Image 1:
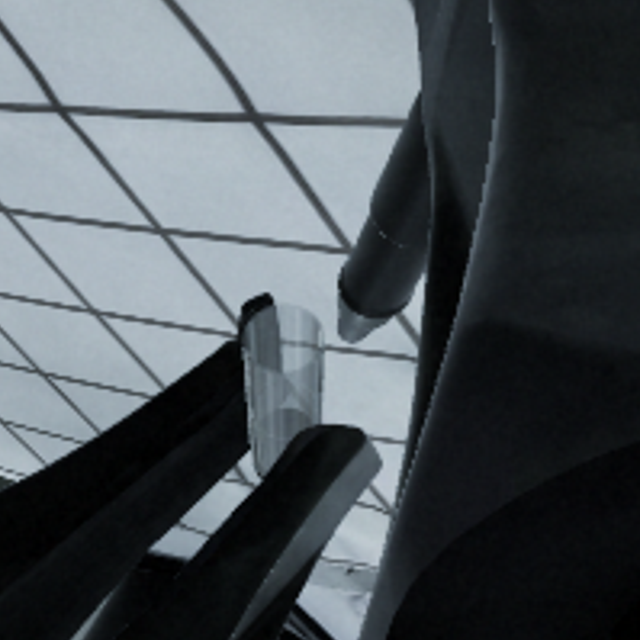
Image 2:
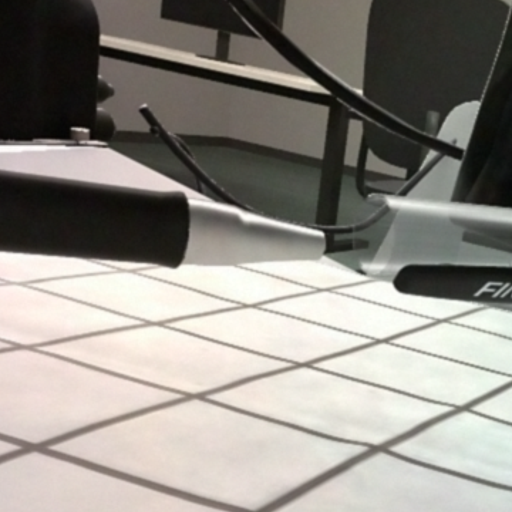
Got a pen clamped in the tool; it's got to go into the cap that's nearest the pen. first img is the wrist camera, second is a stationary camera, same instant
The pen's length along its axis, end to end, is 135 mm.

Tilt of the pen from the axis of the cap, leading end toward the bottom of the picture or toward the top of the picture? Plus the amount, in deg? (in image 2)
3° down

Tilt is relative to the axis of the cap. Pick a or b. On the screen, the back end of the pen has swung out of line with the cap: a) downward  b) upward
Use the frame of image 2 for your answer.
b

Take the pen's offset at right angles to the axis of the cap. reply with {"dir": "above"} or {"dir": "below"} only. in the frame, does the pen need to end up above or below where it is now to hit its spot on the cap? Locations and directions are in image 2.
{"dir": "above"}

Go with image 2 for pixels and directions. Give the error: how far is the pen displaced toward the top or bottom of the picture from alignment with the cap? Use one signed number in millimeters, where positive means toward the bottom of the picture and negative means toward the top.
+1.6 mm

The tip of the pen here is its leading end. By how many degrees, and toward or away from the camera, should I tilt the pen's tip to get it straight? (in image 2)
10 degrees, away from the camera.

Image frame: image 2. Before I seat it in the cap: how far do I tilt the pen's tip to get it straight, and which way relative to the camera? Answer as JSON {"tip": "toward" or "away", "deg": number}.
{"tip": "away", "deg": 10}

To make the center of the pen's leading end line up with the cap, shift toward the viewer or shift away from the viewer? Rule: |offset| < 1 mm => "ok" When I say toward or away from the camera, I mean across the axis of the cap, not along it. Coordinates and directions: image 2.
toward
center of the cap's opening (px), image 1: x=283, y=338
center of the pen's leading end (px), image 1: x=351, y=330
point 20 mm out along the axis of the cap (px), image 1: x=281, y=263
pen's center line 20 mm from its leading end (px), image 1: x=383, y=269
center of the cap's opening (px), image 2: x=373, y=235
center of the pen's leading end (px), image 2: x=322, y=245
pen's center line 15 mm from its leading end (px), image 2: x=184, y=230
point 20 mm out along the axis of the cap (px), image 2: x=192, y=222
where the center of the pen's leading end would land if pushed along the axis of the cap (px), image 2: x=339, y=246
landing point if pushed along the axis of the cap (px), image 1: x=351, y=338

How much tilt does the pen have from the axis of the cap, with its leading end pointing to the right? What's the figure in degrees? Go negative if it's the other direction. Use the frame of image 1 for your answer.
-9
